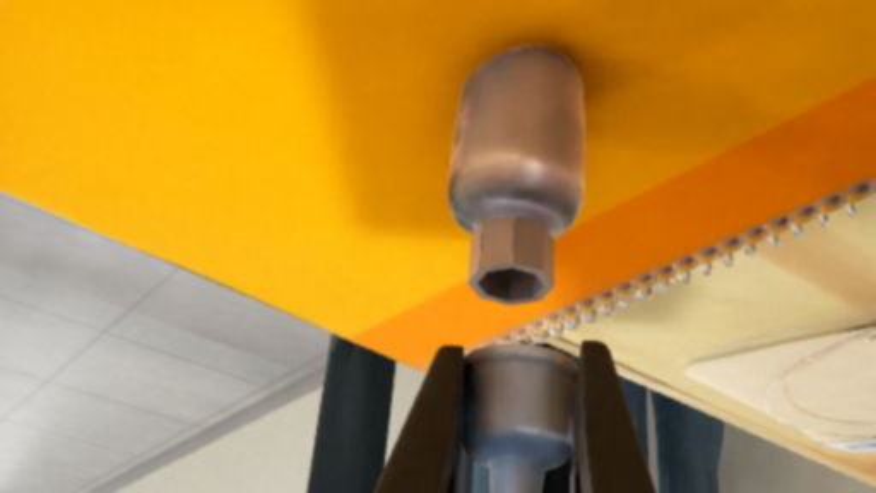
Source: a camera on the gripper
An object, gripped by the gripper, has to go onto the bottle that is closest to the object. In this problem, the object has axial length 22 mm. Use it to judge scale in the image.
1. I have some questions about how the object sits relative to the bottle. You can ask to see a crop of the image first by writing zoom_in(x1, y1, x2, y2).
zoom_in(360, 173, 680, 493)
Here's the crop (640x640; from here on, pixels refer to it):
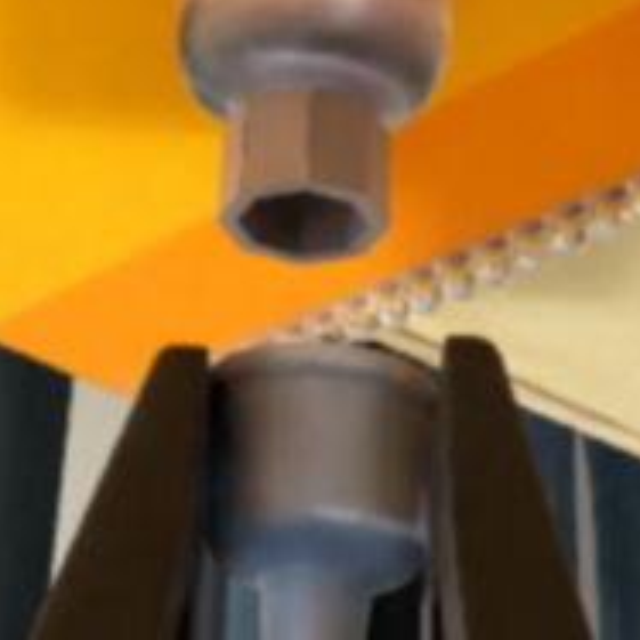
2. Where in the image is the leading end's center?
(319, 388)
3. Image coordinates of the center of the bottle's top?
(302, 224)
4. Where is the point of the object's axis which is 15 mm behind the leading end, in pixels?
(312, 590)
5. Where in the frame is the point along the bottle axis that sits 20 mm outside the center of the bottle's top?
(292, 476)
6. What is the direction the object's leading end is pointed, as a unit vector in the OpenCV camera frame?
[0.08, -0.85, 0.52]
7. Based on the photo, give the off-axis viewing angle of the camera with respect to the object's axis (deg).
66 degrees
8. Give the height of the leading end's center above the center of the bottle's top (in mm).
12.1 mm
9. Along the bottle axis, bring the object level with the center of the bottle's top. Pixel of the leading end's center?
(324, 243)
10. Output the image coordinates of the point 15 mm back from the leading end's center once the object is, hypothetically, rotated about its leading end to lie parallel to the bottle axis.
(312, 590)
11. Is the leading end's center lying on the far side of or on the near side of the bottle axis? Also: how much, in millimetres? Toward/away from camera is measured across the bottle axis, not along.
far side, 2.7 mm
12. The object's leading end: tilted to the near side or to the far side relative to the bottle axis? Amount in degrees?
0 degrees
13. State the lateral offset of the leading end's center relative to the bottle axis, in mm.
3.2 mm
